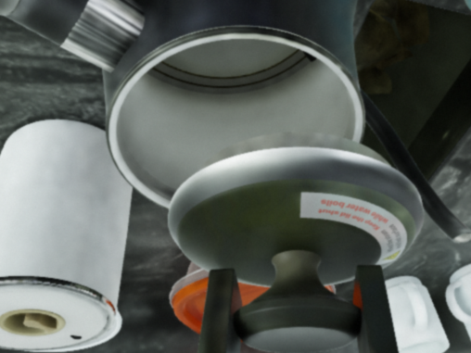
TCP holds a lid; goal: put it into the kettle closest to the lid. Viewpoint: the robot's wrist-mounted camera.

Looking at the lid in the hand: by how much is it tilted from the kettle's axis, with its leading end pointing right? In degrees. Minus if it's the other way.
8
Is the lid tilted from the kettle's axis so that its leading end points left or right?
right
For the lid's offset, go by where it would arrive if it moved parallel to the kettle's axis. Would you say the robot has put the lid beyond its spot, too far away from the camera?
Yes
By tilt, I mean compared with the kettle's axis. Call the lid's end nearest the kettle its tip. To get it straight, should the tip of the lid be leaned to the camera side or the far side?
Lean it 7° to the far side.
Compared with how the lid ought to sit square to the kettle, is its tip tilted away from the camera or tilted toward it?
Toward it
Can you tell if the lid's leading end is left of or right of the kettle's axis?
right
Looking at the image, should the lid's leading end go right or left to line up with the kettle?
left
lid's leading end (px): x=294, y=196
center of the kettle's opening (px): x=241, y=145
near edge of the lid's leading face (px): x=286, y=131
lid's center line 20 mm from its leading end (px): x=296, y=250
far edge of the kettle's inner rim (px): x=257, y=215
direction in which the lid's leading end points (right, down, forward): [-0.01, -0.82, 0.57]
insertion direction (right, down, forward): [-0.14, -0.73, 0.66]
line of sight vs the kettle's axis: 44°
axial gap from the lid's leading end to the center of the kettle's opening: 8.0 mm
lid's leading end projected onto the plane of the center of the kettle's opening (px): x=290, y=178
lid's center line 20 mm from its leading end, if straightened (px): x=304, y=245
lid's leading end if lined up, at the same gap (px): x=243, y=164
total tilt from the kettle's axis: 10°
